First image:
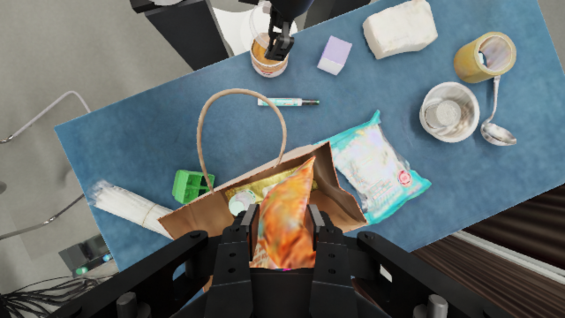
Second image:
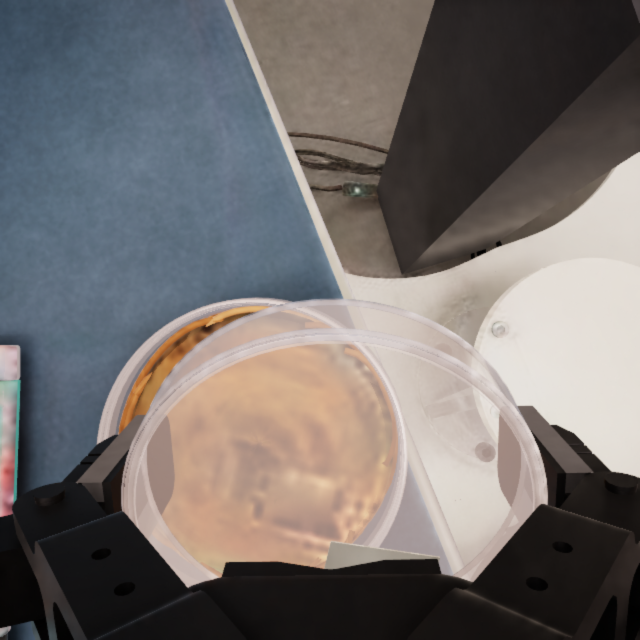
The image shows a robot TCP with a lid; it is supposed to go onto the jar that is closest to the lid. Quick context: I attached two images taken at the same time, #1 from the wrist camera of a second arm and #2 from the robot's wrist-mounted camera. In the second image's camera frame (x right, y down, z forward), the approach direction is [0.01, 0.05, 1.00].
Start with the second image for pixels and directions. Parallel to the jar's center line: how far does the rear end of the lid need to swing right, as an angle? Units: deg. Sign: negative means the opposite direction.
+0.4
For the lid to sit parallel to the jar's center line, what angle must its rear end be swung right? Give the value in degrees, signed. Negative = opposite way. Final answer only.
+0.4
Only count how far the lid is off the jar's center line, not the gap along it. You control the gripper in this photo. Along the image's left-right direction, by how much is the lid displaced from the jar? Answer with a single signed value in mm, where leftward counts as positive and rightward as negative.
-20.6 mm
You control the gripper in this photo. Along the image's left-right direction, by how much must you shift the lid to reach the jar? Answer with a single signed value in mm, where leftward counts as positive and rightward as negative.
+20.6 mm
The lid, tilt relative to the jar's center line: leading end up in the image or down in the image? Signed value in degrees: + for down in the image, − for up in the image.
-26.6
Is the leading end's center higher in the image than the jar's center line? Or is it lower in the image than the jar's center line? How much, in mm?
lower, 0.6 mm
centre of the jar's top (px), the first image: (269, 45)
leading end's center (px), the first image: (269, 28)
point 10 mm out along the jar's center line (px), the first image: (269, 43)
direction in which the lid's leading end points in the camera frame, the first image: [-0.49, -0.01, 0.87]
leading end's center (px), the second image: (332, 475)
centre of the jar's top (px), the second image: (251, 454)
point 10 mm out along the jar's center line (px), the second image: (245, 461)
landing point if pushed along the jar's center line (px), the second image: (331, 456)
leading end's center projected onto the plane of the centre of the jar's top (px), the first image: (269, 35)
